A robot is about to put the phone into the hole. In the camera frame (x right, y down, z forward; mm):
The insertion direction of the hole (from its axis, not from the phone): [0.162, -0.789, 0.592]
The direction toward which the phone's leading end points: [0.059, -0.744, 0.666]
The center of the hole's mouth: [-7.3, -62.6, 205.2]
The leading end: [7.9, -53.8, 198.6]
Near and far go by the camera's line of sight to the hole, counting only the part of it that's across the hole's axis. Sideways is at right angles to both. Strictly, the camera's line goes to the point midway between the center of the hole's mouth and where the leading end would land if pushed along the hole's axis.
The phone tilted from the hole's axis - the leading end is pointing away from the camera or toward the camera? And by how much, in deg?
6.1° away
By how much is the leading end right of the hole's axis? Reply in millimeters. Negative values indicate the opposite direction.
16.5
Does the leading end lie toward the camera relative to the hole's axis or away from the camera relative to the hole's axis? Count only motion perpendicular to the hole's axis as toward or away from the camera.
toward
